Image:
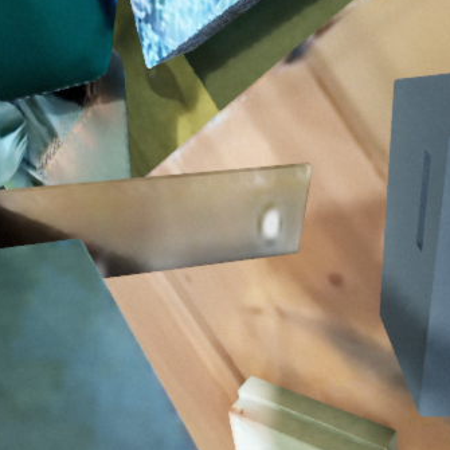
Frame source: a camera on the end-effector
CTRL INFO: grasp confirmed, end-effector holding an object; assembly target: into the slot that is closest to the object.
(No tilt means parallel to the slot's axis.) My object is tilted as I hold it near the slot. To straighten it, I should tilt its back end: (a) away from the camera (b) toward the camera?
a
